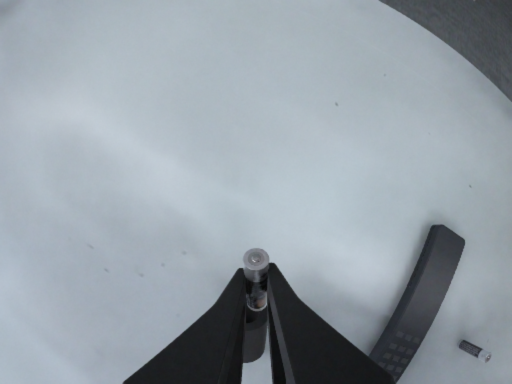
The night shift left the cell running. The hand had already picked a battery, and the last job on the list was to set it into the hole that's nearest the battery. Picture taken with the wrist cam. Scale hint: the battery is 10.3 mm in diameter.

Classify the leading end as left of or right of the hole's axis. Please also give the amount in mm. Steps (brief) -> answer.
Leading end at (256,302), hole at (245,312)
Gap along the axis ≈ 8.3 mm
Pushed straight in, it lands at (256,312)
Its miss has a component of 10.8 px right
Scale that way ≈ 1.87 px/mm
Offset = 10.8 / 1.87 = 5.8 mm
Answer: Right, 5.8 mm
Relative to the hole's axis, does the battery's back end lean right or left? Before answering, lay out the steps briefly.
Leading end at (256,302)
30 mm back along its center line: (256,275)
If it were straight, that would be at (259,259)
The difference has a component of 2.9 px left
At about 2.32 px/mm, that's 2.9 / 2.32 = 1.2 mm
Its back end leans asin(1.2 / 30) = 2° that way, so its leading end points right
Answer: Left
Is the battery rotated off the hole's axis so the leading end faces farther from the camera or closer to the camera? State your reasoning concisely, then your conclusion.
Leading end at (256,302)
30 mm back along its center line: (256,275)
If it were straight, that would be at (259,259)
The difference has a component of 13.4 px closer to the camera
At about 1.55 px/mm, that's 13.4 / 1.55 = 8.6 mm
Its back end leans asin(8.6 / 30) = 17° that way, so its leading end points farther from the camera
Answer: Farther
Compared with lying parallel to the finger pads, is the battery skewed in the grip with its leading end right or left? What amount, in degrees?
0 degrees
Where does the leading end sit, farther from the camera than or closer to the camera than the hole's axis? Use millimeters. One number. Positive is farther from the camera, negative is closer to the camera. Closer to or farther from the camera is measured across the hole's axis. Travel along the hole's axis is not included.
0.3
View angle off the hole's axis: 37 degrees
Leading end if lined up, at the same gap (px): (245,302)
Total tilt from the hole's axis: 17 degrees
